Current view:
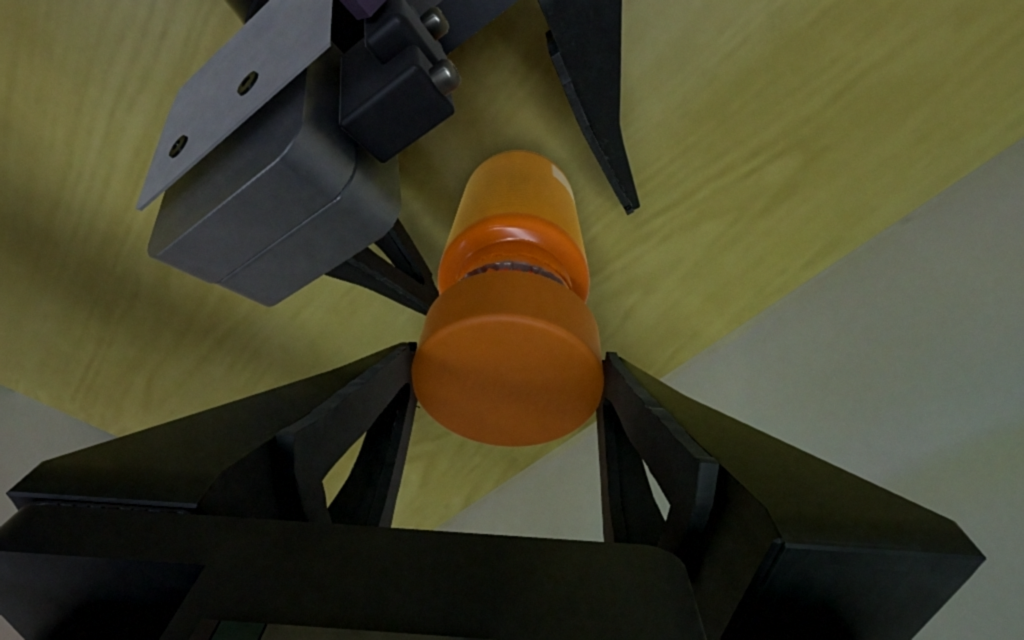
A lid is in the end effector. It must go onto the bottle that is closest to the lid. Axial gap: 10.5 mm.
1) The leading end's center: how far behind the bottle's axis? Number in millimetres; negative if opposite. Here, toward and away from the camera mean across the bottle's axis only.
+0.2
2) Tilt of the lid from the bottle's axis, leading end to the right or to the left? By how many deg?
Right, 1.0 deg
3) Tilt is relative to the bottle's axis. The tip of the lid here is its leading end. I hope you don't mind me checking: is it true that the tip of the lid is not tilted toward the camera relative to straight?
No
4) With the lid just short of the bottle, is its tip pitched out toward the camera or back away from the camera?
Out toward the camera
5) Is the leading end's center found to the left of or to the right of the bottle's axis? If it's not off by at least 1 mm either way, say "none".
none
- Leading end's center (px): (510, 342)
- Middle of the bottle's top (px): (510, 321)
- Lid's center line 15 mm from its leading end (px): (507, 381)
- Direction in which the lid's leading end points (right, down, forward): [0.06, -0.64, 0.77]
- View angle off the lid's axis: 42.5 deg
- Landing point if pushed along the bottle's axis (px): (511, 321)
